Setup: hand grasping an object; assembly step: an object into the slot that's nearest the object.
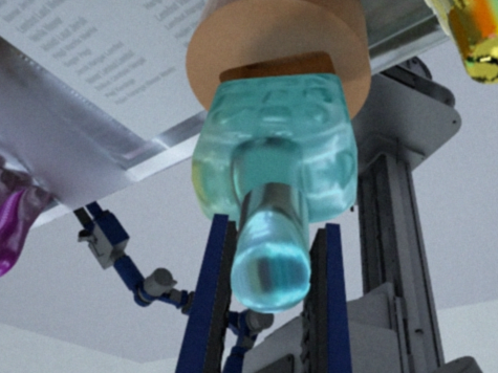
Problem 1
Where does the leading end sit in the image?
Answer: (281, 100)

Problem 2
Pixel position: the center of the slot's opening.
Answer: (279, 82)

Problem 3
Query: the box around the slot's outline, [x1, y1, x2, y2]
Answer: [214, 47, 341, 112]

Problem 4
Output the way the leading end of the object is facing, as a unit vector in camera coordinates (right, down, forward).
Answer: [-0.05, -0.54, 0.84]

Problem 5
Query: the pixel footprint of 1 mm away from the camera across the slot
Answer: 1.4

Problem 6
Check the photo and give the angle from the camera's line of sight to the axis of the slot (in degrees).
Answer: 40

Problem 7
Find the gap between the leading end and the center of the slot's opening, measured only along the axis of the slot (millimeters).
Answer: 24.4

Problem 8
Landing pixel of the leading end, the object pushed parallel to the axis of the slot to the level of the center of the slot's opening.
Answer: (285, 70)

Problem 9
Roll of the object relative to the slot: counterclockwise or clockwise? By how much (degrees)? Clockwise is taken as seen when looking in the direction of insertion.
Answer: 12 deg clockwise

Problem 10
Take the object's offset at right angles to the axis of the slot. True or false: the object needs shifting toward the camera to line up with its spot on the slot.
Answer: False

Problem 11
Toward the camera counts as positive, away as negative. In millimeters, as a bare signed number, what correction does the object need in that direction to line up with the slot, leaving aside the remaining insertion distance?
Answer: -8.9

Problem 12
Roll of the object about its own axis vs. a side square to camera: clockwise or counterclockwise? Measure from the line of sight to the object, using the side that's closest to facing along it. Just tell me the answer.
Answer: counterclockwise

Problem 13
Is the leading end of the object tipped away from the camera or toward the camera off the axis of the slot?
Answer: away

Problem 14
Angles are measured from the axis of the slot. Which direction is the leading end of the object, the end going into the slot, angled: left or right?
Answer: left

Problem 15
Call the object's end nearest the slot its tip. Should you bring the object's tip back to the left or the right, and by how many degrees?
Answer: The right, 2°
